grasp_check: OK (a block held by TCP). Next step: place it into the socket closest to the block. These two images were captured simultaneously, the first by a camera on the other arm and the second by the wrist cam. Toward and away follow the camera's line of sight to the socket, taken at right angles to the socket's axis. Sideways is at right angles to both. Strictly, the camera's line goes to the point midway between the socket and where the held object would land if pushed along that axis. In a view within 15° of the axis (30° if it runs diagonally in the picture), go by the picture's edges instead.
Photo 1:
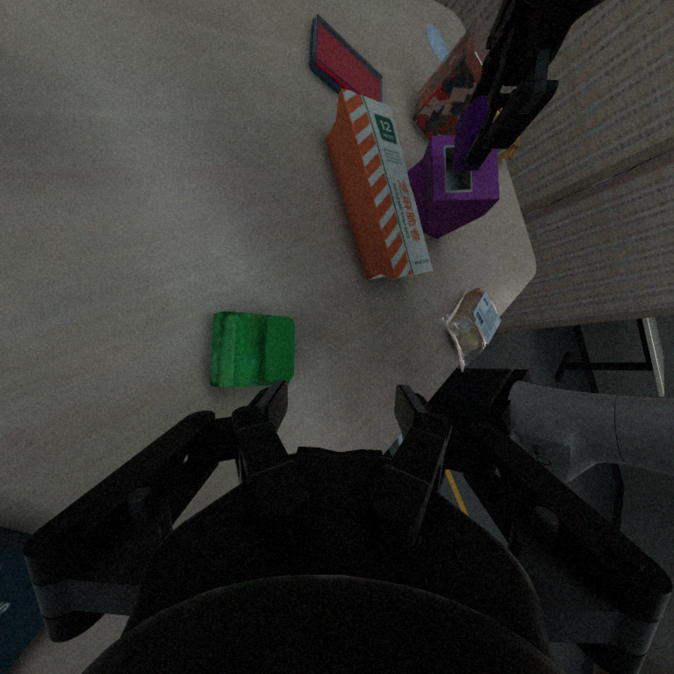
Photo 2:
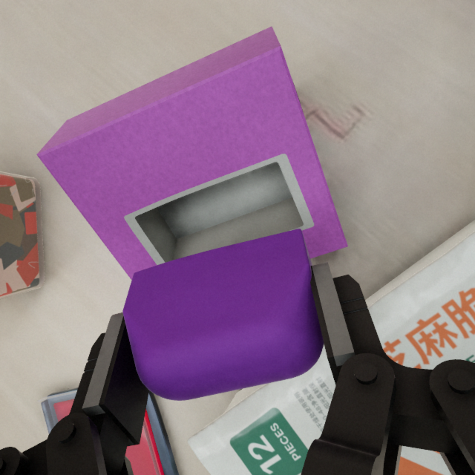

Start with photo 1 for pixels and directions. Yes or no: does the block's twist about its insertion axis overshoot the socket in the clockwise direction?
Yes
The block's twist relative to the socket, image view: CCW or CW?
CW
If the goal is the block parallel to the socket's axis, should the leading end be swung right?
No
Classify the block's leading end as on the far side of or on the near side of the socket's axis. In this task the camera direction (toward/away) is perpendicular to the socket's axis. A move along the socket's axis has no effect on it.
Near side
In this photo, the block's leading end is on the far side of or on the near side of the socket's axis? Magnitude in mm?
4.0 mm to the near side
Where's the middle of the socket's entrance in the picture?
x=458, y=168
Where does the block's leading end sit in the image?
x=466, y=148
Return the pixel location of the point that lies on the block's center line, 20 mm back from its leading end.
x=474, y=133
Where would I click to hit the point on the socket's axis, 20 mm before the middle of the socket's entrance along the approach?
x=465, y=156
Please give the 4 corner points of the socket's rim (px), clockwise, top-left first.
x=445, y=147, x=469, y=146, x=471, y=189, x=446, y=190
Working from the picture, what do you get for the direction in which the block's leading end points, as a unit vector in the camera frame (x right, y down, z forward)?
[0.08, 0.09, 0.99]
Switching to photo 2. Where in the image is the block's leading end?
x=227, y=279
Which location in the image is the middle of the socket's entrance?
x=219, y=220
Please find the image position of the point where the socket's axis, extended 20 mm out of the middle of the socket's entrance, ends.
x=218, y=248
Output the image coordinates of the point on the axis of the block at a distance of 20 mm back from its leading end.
x=227, y=320
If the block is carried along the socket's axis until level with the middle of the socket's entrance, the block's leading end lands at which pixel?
x=228, y=227
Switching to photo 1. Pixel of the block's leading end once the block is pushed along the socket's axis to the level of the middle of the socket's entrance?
x=454, y=169
